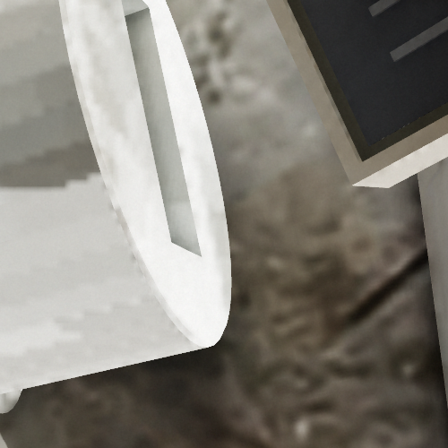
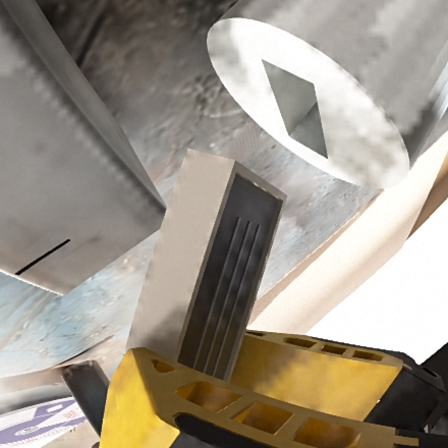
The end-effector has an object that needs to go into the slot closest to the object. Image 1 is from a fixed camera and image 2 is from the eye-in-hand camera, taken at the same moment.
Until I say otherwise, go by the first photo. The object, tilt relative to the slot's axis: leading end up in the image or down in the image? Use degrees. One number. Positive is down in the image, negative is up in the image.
14.9

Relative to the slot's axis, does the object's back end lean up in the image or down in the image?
Up

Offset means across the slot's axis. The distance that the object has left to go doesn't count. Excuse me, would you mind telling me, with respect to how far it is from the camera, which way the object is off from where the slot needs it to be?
Too far from the camera

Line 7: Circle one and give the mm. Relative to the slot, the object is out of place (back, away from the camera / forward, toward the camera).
Back, away from the camera, 2.5 mm

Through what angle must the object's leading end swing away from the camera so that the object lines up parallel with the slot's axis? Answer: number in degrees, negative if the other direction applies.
-13.6

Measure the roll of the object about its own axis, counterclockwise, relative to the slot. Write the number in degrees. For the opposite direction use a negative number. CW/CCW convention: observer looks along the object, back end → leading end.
3.2
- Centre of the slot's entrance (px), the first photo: [159, 116]
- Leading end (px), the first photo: [314, 66]
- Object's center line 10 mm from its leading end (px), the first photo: [374, 27]
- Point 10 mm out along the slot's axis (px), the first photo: [221, 96]
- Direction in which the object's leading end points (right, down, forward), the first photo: [-0.70, 0.39, 0.60]
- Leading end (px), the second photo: [244, 175]
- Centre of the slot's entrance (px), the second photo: [298, 115]
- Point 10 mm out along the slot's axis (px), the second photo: [278, 140]
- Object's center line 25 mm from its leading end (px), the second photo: [217, 259]
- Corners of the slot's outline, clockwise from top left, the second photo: [260, 58], [313, 83], [328, 159], [288, 136]
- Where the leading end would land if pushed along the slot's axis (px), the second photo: [293, 113]
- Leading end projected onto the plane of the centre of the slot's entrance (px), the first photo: [162, 114]

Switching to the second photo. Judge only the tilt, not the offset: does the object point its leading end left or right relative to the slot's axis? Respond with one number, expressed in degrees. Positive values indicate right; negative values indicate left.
-20.1

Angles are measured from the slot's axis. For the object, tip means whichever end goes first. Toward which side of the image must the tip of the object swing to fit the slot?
Right
